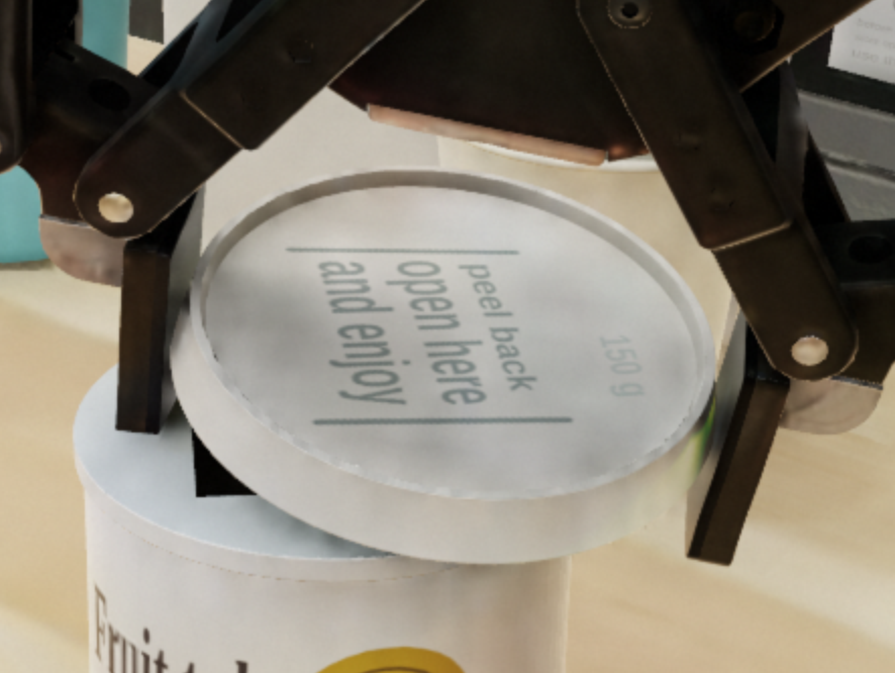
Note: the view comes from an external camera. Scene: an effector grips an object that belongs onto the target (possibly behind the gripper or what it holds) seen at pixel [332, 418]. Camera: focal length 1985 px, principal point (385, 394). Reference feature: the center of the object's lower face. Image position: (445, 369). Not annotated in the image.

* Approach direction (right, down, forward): [-0.03, 0.89, 0.46]
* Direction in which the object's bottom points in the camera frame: [-0.12, 0.76, 0.64]
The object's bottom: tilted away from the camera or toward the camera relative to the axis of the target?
Away
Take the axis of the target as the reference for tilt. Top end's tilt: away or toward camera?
toward
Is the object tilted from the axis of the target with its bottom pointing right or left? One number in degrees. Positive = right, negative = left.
-6
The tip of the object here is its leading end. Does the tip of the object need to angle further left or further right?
Further right
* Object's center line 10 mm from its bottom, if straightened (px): (448, 306)
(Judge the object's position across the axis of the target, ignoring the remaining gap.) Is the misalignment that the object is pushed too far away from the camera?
No
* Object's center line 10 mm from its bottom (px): (454, 315)
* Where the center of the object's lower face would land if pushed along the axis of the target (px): (442, 427)
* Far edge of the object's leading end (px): (450, 212)
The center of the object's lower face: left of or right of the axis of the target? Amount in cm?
Right, 1.6 cm
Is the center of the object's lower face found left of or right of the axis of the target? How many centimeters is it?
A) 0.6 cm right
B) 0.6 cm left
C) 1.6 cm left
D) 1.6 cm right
D
